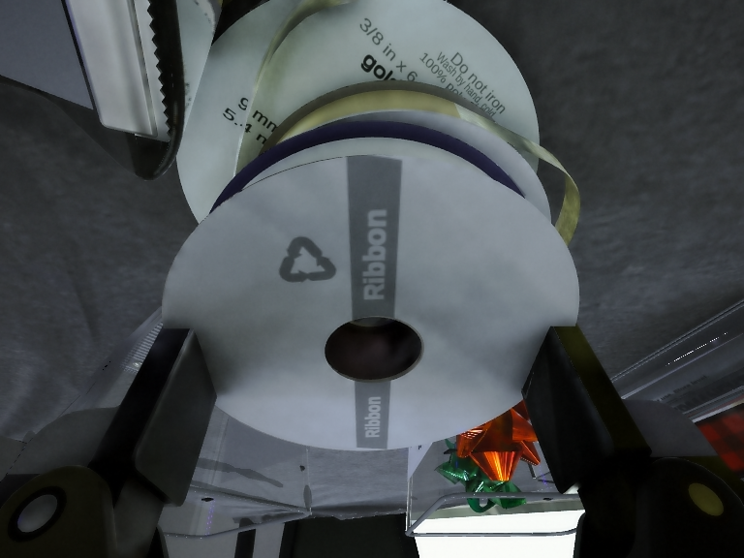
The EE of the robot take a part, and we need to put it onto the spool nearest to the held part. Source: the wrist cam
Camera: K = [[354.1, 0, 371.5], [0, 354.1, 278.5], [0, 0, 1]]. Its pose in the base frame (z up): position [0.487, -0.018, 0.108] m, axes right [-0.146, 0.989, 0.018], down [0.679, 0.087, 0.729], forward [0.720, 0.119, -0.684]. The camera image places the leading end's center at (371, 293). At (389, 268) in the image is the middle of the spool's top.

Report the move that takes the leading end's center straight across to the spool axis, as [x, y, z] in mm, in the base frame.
[-1.1, 5.1, 0.0]

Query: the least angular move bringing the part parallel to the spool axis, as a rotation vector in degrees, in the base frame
[0, 10, 0]

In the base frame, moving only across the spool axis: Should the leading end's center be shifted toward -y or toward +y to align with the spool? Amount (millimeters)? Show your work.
Move to the right ≈ 5.2 mm, along [-0.20, 0.98, 0.00]
Move away from the viewer ≈ -0.1 mm, along [0.98, 0.20, 0.00]
y: 5.2 × 0.98 + -0.1 × 0.2 = 5.1 mm
Answer: +y, 5.1 mm

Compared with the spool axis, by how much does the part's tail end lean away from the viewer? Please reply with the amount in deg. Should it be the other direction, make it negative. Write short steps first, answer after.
If it were straight, the part would be seen about 49° from end-on
It's seen about 40° from end-on
Its tail end leans 49 - 40 = 9° toward the viewer, so its leading end points away from the viewer
Answer: -9

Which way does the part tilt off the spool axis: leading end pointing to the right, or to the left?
left

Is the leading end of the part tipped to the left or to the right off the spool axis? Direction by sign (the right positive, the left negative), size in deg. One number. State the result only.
-2

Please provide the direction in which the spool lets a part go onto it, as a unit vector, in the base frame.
[0.00, 0.00, -1.00]
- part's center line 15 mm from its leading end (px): (373, 337)
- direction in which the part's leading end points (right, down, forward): [-0.04, -0.61, 0.79]
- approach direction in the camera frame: [-0.02, -0.73, 0.68]
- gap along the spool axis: 8.9 mm
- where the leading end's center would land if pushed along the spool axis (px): (370, 269)
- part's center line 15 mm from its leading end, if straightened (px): (372, 344)
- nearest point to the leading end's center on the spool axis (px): (391, 292)
